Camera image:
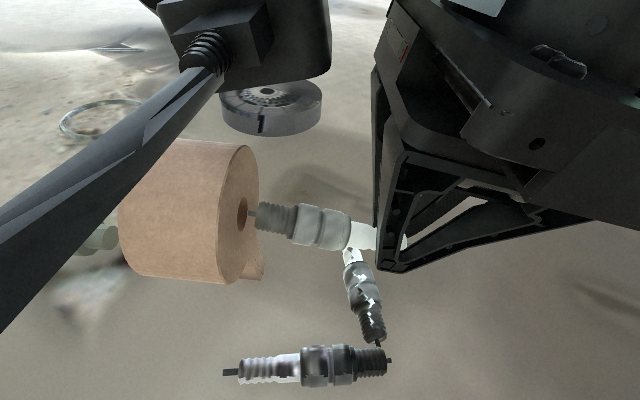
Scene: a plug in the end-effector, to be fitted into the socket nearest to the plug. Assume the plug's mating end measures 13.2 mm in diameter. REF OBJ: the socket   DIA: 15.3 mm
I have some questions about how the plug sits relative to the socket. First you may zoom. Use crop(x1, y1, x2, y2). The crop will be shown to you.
crop(190, 120, 340, 270)
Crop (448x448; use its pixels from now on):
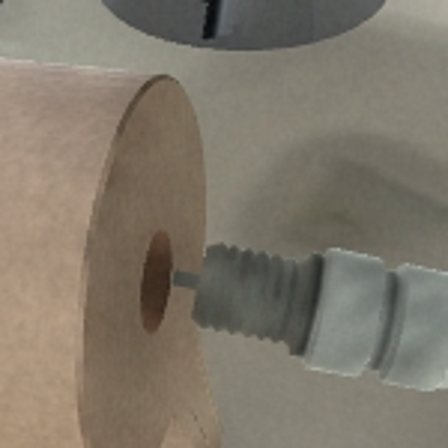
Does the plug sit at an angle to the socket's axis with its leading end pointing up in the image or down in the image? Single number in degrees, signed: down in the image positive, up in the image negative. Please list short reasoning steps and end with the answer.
Leading end at (170, 276)
30 mm back along its center line: (368, 317)
If it were straight, that would be at (374, 297)
The difference has a component of 20.8 px down in the image
At about 6.75 px/mm, that's 20.8 / 6.75 = 3.1 mm
Its back end leans asin(3.1 / 30) = 6° that way, so its leading end points up in the image
Answer: -6
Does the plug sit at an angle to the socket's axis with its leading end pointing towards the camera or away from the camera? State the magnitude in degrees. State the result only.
12 degrees towards
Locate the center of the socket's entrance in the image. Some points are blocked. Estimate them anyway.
(157, 281)
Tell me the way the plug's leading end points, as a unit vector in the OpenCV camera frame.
[-0.96, -0.21, -0.18]
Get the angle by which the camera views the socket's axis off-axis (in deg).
75
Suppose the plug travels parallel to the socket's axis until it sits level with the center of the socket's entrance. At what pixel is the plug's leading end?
(162, 276)
